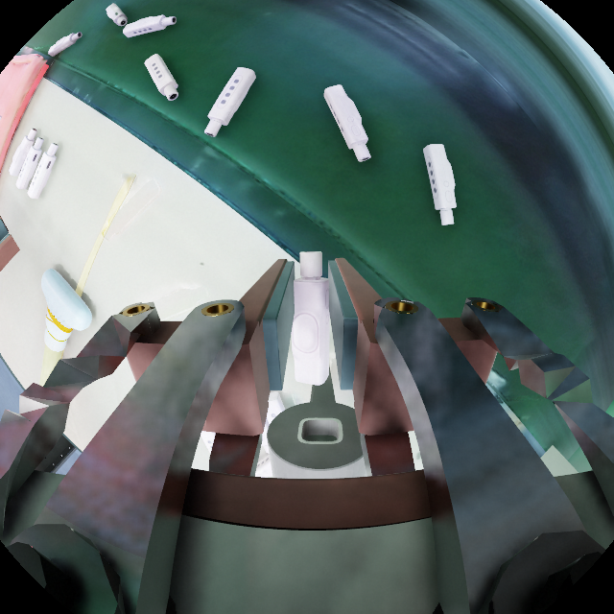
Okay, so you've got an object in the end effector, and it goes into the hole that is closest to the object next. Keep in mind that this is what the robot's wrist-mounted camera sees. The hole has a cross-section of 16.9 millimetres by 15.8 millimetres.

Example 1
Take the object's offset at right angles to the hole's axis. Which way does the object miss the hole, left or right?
left
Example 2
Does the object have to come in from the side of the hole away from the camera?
Yes
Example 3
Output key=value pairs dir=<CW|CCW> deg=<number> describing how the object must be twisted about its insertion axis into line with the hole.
dir=CCW deg=18
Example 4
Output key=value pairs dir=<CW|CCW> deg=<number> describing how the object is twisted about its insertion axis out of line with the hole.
dir=CW deg=18
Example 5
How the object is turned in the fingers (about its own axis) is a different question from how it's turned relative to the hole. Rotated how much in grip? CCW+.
-20°
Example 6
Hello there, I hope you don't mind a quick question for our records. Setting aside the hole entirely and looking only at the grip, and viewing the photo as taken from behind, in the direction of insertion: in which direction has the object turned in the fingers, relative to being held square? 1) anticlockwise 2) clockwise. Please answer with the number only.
2
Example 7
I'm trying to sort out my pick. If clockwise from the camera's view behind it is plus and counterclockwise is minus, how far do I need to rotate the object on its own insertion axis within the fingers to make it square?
-20°
